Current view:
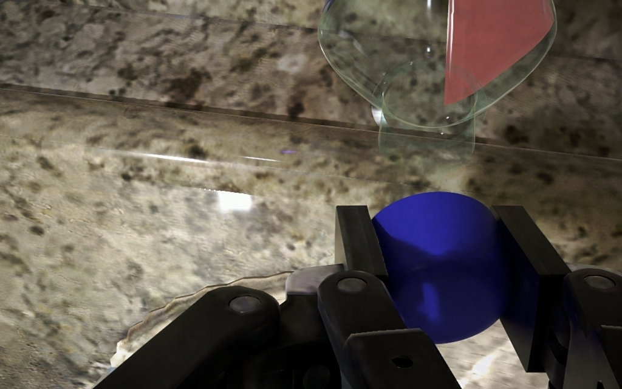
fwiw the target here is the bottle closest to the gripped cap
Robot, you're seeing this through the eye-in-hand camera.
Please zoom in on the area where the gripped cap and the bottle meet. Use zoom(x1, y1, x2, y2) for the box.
zoom(270, 20, 610, 360)
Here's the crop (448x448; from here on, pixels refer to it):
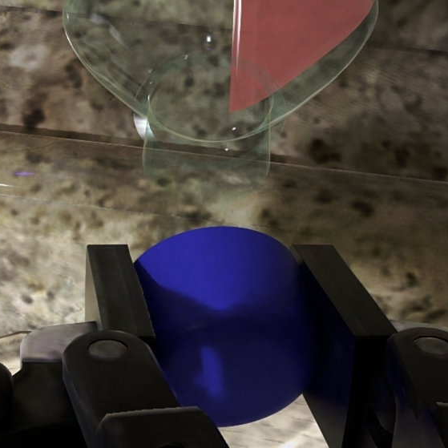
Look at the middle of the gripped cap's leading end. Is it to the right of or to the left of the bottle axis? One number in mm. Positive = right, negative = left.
2
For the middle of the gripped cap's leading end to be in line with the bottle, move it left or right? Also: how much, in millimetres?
Left, 2 mm
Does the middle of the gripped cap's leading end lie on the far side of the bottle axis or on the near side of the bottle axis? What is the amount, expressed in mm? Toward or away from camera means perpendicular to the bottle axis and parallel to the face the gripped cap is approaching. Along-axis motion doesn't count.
Near side, 4 mm
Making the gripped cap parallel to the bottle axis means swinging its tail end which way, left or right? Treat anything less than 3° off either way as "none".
Left
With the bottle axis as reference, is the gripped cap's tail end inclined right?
Yes
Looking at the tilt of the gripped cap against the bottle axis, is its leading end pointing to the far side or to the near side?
Far side
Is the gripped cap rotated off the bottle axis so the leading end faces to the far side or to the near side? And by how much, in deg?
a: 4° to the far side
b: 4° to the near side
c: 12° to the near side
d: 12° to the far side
a
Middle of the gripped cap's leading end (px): (209, 289)
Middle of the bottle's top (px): (205, 162)
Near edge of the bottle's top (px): (208, 114)
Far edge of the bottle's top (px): (203, 205)
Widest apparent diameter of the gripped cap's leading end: 182 px
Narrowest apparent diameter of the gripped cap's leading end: 120 px
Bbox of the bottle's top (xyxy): [141, 114, 270, 206]
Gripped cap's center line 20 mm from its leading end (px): (227, 382)
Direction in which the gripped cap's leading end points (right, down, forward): [-0.03, -0.69, 0.72]
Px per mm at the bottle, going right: 5.0
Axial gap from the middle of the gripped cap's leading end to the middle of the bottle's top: 35 mm
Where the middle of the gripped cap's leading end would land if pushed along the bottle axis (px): (217, 148)
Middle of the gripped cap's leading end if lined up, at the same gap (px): (196, 302)
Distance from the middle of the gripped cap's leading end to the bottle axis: 4 mm
